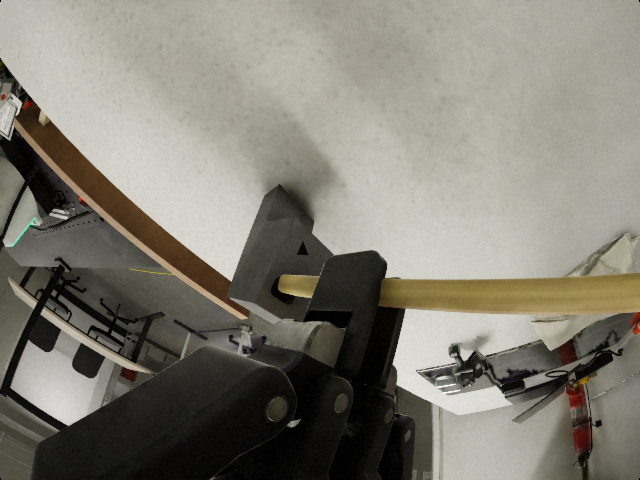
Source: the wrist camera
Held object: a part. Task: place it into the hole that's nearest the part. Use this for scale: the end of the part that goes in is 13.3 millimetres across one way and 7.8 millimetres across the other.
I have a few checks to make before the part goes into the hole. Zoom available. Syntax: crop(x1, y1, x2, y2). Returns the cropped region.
crop(220, 220, 320, 320)
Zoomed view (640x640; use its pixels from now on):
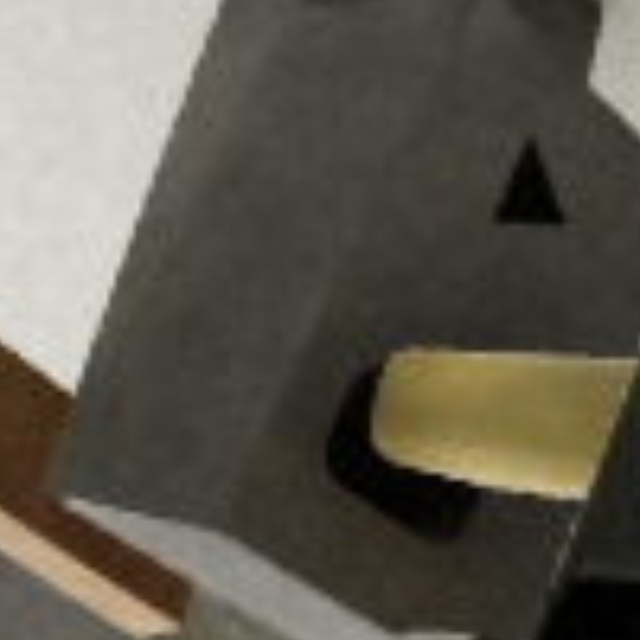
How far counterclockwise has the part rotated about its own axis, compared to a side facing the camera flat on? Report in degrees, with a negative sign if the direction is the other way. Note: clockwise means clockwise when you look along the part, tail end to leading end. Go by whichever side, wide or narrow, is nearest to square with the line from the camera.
-8
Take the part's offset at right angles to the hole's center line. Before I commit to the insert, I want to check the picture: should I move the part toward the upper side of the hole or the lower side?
Move it toward the lower side in the picture.
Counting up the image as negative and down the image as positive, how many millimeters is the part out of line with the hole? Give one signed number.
-3 mm
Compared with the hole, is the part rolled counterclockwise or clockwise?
counterclockwise
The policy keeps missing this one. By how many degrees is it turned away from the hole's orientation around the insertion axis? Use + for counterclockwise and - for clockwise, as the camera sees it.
16°
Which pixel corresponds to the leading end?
(432, 417)
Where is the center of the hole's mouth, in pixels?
(410, 458)
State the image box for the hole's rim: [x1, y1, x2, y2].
[326, 366, 488, 545]
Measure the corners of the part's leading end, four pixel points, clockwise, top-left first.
(374, 344), (508, 385), (488, 485), (351, 450)
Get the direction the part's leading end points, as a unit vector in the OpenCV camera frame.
[-0.69, 0.06, 0.72]
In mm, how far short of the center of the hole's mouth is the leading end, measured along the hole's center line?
2 mm
